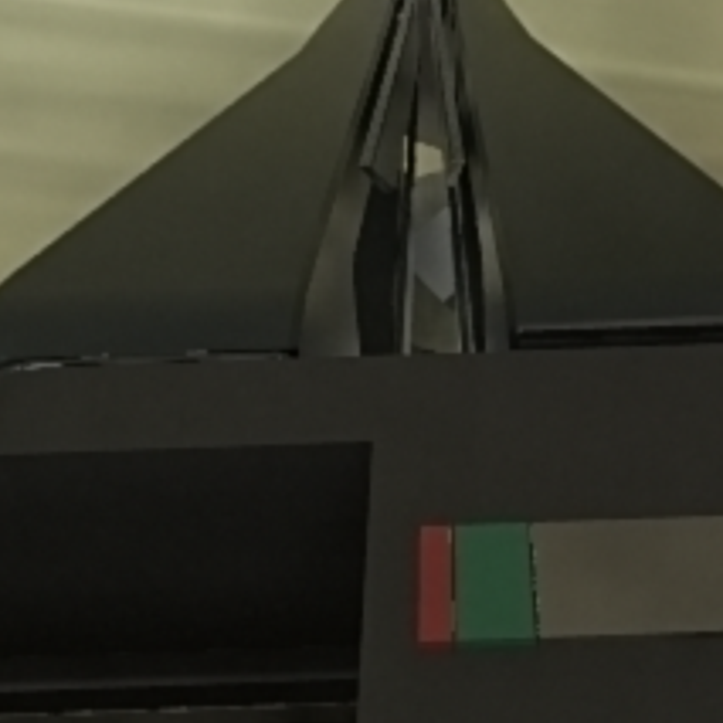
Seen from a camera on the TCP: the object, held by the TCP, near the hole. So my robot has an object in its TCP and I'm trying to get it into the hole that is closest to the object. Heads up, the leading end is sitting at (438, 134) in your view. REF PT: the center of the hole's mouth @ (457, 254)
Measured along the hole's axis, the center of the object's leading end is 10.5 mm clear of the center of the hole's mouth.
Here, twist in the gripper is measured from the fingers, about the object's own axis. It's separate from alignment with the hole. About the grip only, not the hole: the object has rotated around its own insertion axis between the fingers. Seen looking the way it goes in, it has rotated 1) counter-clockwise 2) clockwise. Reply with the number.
2
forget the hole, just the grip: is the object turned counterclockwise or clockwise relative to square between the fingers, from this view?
clockwise
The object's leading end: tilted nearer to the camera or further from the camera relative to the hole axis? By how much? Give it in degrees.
Can't tell exactly from this view: somewhere between 37 deg nearer and 9 deg nearer. A closer look or another angle would help.
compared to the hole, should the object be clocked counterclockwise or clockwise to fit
clockwise
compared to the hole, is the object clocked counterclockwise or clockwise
counterclockwise
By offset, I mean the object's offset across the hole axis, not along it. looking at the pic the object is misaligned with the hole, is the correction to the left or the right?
to the right
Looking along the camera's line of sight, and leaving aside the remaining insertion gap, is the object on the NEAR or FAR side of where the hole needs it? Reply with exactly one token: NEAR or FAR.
FAR
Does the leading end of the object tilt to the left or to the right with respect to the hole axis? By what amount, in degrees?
Hard to tell from this view: probably between 6 deg left and 23 deg right. I'd look again from closer, or from another side.
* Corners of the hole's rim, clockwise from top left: (394, 252), (457, 197), (520, 256), (457, 317)
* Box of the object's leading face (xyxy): [407, 115, 468, 154]
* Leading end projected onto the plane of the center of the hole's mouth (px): (440, 181)
